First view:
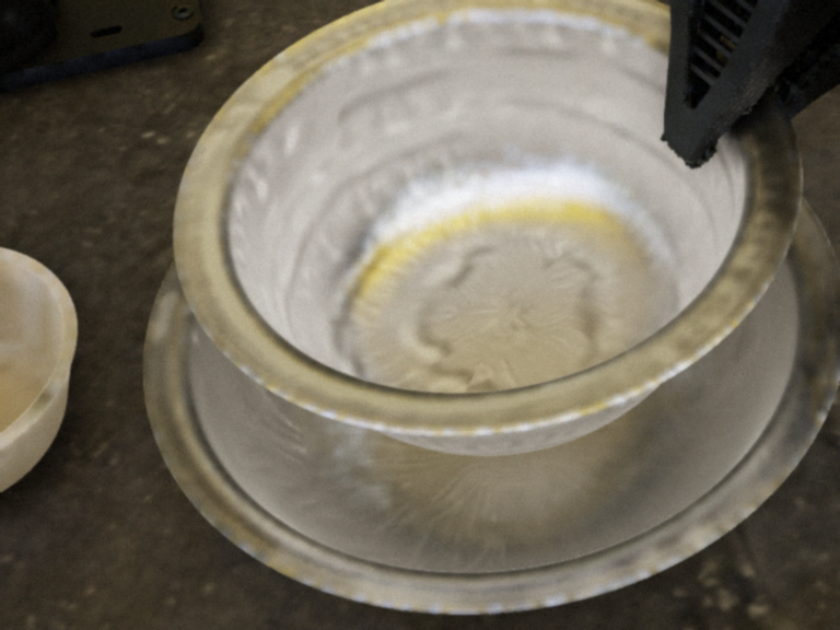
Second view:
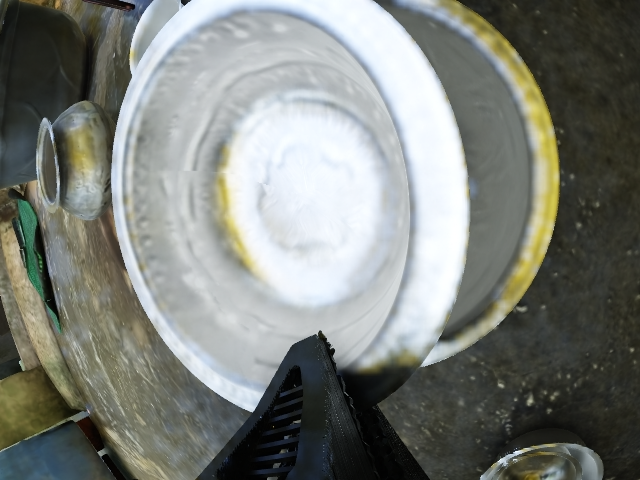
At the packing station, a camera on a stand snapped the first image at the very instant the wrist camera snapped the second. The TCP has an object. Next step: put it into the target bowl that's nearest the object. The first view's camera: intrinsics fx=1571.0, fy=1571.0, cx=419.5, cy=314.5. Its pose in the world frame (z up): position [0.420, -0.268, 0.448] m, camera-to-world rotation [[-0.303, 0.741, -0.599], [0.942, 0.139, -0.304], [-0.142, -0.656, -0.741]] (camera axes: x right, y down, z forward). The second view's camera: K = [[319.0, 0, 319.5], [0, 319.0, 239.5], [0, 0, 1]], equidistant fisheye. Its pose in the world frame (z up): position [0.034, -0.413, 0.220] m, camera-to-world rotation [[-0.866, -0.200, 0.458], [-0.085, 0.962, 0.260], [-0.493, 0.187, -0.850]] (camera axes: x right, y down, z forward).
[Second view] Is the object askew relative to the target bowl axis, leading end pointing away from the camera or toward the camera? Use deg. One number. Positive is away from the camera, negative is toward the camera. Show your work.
If it were straight, the object would be seen about 33° from end-on
It's seen about 34° from end-on
Its rear end leans 34 - 33 = 1° away from the camera, so its leading end points toward the camera
=> -1

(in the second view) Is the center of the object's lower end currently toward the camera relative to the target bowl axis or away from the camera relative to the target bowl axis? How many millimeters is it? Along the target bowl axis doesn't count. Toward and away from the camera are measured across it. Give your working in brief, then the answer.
The second view: leading end at (304, 195), target bowl at (331, 176)
The first view: leading end at (504, 318), target bowl at (483, 306)
Let g be the gap along the axis, d the offset away from the second view's camera, and s the offset downward in the second view
s ≈ 8.6 mm
In the second view it looks 14.2 mm out along the axis: 0.46 g + 0.89 d - 0.05 s = 14.2
In the first view it looks -4.8 mm out along the axis: 0.67 g - 0.73 d - 0.16 s = -4.8
Solving: g = 8.2 mm, d = 12.2 mm
=> 12.2 mm away

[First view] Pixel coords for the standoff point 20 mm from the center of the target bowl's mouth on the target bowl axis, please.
(476, 264)

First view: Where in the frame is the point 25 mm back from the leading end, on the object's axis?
(495, 265)

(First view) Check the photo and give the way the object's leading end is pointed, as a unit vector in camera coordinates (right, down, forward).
[0.15, 0.64, 0.76]

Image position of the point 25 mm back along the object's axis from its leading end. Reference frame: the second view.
(273, 199)

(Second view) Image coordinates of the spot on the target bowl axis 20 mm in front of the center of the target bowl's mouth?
(311, 177)

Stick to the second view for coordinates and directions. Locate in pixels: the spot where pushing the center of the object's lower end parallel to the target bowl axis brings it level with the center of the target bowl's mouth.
(312, 194)

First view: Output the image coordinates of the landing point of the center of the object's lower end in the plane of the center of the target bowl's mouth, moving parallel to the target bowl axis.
(507, 335)

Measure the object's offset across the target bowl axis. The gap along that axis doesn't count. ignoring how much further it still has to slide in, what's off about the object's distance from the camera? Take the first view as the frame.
it's too close

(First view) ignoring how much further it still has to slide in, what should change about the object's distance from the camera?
make it farther
